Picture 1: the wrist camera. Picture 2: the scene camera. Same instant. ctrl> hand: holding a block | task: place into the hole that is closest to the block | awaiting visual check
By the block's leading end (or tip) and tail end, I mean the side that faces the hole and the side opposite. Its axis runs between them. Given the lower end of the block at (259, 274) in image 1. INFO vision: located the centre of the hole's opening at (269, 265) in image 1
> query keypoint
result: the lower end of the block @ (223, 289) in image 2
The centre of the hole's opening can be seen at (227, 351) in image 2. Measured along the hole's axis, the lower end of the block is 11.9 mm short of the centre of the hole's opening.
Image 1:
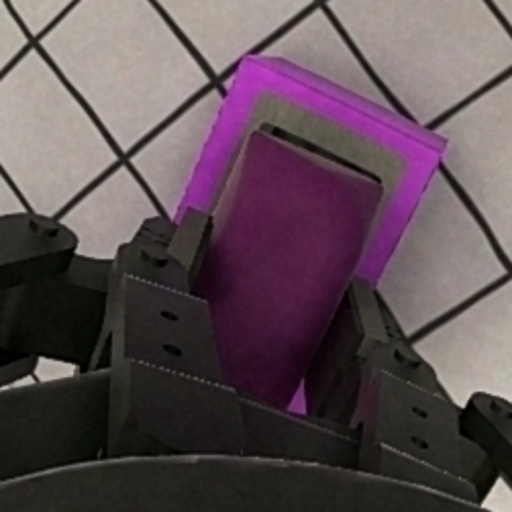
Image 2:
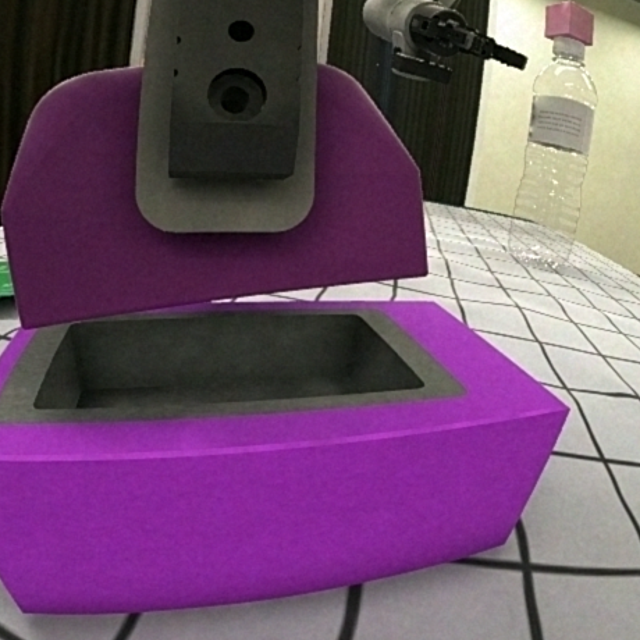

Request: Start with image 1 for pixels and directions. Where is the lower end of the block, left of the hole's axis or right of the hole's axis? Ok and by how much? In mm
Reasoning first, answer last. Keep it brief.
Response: Leading end at (259, 274), hole at (269, 265)
Gap along the axis ≈ 11.9 mm
Pushed straight in, it lands at (271, 263)
Its miss has a component of 2.1 px right
Scale that way ≈ 3.92 px/mm
Offset = 2.1 / 3.92 = 0.5 mm
=> 0.5 mm right

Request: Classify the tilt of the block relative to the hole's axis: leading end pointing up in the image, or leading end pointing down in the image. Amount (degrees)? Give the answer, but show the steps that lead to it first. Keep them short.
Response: Leading end at (259, 274)
30 mm back along its center line: (262, 311)
If it were straight, that would be at (221, 311)
The difference has a component of 0.1 px down in the image
At about 4.82 px/mm, that's 0.1 / 4.82 = 0.0 mm
Its tail end leans asin(0.0 / 30) = 0° that way
=> 0 deg

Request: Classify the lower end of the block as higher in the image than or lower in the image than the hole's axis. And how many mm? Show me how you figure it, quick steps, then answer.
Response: Leading end at (259, 274), hole at (269, 265)
Gap along the axis ≈ 11.9 mm
Pushed straight in, it lands at (271, 263)
Its miss has a component of 2.9 px up in the image
Scale that way ≈ 3.92 px/mm
Offset = 2.9 / 3.92 = 0.7 mm
=> 0.7 mm higher

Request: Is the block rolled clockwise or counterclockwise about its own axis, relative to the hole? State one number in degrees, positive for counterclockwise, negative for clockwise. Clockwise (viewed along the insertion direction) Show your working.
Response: Across its leading end, its midline runs from (198, 249) to (319, 299)
Matched to the hole, that would run from (198, 248) to (319, 300)
So it's rolled about 1° counterclockwise
=> +1
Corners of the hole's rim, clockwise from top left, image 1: (263, 118), (386, 180), (275, 401), (165, 343)
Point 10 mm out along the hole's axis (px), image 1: (259, 275)
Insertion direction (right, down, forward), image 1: [0.18, -0.25, 0.95]
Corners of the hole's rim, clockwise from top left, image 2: (71, 321), (360, 314), (429, 387), (28, 409)
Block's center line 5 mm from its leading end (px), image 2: (219, 260)
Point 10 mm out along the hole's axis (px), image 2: (228, 299)
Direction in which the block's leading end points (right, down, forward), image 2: [0.08, 0.97, 0.24]
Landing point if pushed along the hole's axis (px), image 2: (222, 351)
